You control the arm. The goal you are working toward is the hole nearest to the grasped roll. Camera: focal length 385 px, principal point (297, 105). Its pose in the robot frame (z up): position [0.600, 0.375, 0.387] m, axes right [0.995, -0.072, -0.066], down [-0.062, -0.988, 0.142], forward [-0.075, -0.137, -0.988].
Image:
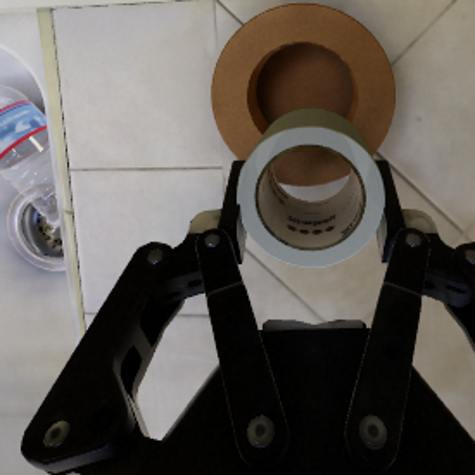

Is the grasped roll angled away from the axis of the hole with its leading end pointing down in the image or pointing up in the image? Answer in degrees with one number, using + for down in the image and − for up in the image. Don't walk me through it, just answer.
0.7
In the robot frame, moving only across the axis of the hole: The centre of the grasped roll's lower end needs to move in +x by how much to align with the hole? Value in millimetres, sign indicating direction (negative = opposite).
-3.4
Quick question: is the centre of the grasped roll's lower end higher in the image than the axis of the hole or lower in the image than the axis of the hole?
lower
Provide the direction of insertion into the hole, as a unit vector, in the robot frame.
[0.00, 0.00, -1.00]
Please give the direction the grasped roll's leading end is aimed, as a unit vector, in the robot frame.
[-0.01, -0.01, -1.00]
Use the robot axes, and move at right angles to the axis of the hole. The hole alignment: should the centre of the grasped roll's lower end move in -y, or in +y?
+y
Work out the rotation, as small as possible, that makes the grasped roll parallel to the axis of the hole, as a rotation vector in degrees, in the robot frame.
[1, -1, 0]
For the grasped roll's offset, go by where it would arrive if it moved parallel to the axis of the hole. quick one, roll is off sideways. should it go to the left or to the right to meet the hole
to the left
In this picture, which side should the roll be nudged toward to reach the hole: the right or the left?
It should be nudged toward the left.
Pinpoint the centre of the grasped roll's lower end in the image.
(311, 163)
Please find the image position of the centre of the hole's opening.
(301, 98)
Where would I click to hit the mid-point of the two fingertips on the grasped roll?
(310, 168)
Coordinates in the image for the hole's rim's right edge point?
(358, 98)
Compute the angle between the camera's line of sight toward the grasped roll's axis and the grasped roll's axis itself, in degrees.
16.1°
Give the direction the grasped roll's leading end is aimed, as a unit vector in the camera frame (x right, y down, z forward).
[0.05, -0.13, 0.99]
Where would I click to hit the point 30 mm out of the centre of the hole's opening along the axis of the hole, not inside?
(298, 106)
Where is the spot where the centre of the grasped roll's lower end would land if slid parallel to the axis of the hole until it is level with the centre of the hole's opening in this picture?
(312, 157)
